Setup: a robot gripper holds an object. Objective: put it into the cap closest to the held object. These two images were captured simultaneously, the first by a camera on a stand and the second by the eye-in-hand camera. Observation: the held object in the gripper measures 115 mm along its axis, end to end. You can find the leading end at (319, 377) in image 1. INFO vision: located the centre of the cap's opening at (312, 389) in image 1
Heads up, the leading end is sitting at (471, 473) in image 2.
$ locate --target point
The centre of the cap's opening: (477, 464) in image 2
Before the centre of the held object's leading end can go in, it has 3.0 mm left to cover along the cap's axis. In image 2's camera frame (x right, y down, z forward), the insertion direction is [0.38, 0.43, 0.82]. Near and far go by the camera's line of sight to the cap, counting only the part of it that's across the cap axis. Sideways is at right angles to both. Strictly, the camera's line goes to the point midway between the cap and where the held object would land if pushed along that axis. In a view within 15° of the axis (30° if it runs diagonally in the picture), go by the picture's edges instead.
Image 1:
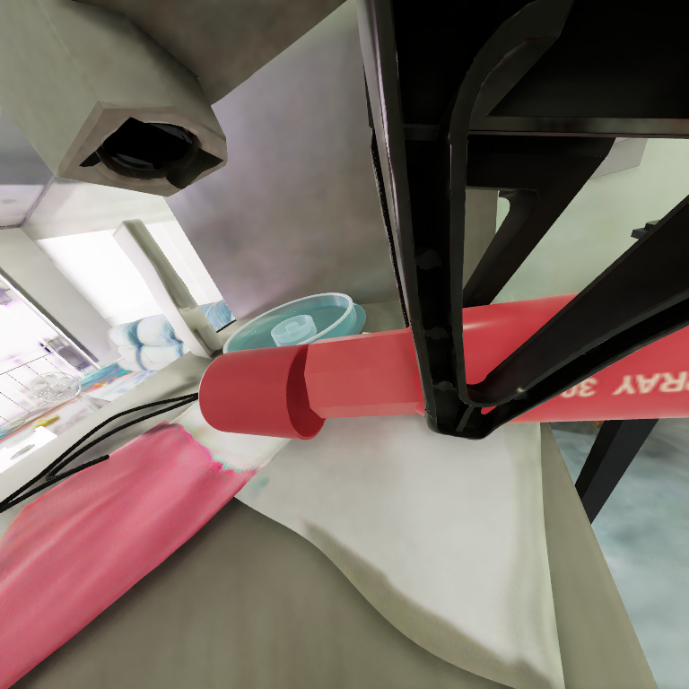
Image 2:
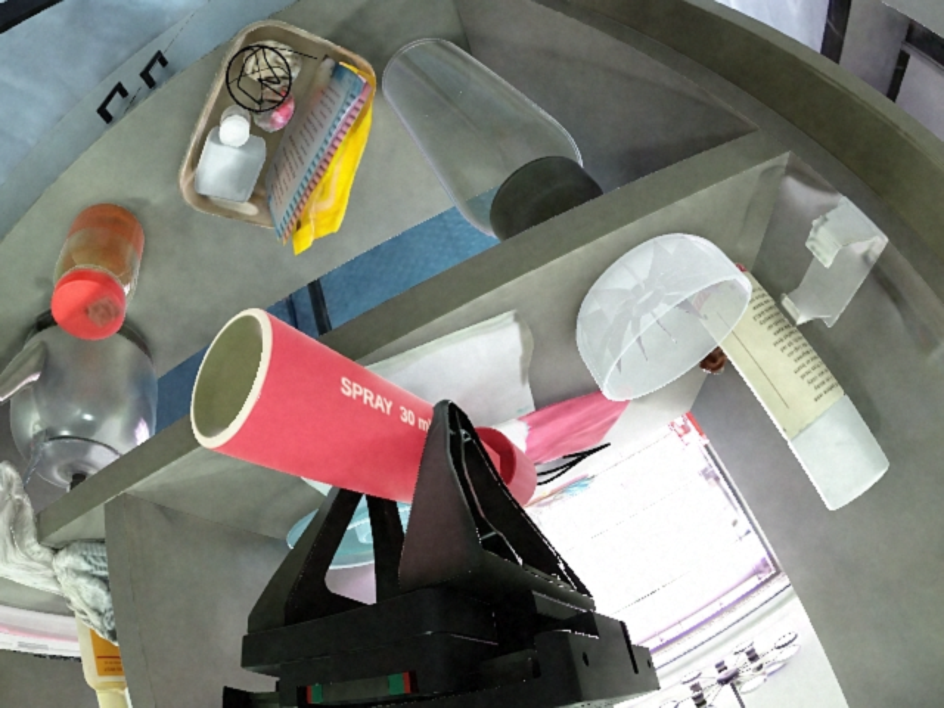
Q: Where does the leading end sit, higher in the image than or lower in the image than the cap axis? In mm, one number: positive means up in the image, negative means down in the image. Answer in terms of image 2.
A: -4.3

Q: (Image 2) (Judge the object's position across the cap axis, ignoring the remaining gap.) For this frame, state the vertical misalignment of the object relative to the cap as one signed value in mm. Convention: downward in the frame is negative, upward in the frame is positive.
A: -4.3 mm

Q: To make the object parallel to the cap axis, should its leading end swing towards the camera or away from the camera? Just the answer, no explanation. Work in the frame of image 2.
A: away

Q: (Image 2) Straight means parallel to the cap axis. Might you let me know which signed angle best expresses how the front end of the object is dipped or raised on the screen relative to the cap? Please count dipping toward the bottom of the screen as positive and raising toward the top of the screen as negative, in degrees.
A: -5°

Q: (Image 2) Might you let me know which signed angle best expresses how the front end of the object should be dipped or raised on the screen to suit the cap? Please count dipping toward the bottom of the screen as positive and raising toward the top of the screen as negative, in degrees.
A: +5°
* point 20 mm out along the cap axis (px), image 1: (365, 389)
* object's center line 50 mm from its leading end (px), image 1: (469, 364)
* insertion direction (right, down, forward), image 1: [-0.94, 0.07, 0.33]
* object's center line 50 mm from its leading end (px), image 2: (394, 445)
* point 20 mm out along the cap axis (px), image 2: (458, 453)
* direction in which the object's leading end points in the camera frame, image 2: [0.50, 0.39, 0.77]
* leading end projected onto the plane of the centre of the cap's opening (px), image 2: (474, 474)
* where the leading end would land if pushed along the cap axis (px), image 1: (312, 377)

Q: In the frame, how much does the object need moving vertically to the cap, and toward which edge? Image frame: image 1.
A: 4.4 mm, toward the bottom edge
